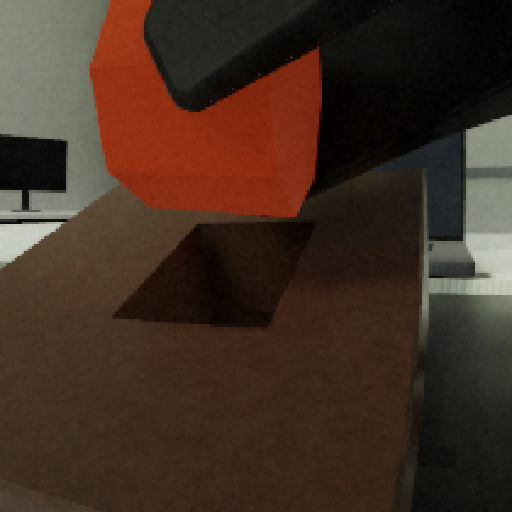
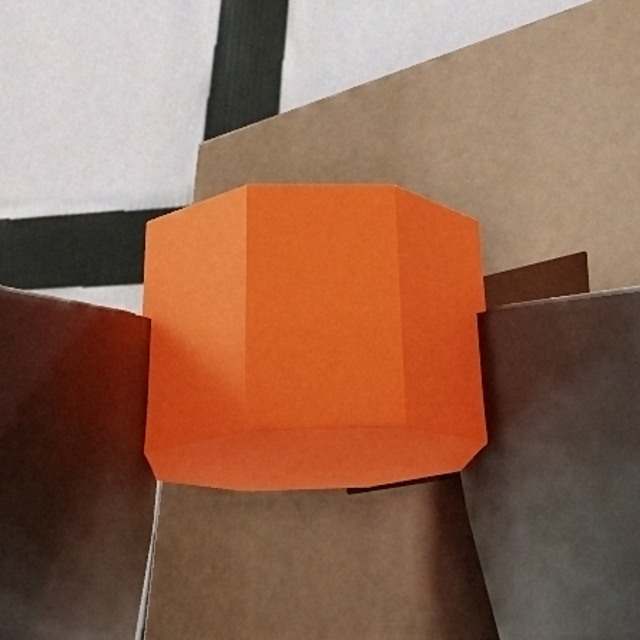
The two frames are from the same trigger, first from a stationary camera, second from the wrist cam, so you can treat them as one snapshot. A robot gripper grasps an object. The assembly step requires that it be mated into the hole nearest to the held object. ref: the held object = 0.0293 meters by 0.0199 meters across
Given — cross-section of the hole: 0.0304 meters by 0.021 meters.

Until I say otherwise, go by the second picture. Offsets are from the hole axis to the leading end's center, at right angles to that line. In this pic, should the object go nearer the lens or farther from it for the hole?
Farther
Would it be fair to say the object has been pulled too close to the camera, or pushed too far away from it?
pulled
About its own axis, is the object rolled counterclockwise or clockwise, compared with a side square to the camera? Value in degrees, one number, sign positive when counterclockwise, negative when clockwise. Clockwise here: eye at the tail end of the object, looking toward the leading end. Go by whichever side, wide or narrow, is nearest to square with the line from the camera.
21
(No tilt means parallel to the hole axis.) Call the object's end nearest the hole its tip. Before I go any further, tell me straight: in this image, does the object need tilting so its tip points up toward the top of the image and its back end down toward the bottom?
No
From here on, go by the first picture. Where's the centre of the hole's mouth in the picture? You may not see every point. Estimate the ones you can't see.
[225, 265]
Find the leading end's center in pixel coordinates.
[234, 193]
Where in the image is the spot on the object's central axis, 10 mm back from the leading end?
[227, 121]
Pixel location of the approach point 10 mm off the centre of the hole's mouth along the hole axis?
[213, 199]
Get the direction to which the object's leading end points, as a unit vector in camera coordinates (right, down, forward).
[0.11, 0.91, 0.39]
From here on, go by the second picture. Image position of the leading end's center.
[413, 373]
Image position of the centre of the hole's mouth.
[464, 374]
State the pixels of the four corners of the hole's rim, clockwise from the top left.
[353, 308], [586, 250], [601, 455], [346, 495]
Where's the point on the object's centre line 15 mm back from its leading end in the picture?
[310, 347]
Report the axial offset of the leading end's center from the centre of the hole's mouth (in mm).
10.5
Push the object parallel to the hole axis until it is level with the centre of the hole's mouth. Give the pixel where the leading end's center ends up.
[472, 400]
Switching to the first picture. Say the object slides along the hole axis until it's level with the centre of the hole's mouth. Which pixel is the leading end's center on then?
[246, 262]
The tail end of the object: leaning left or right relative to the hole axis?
right
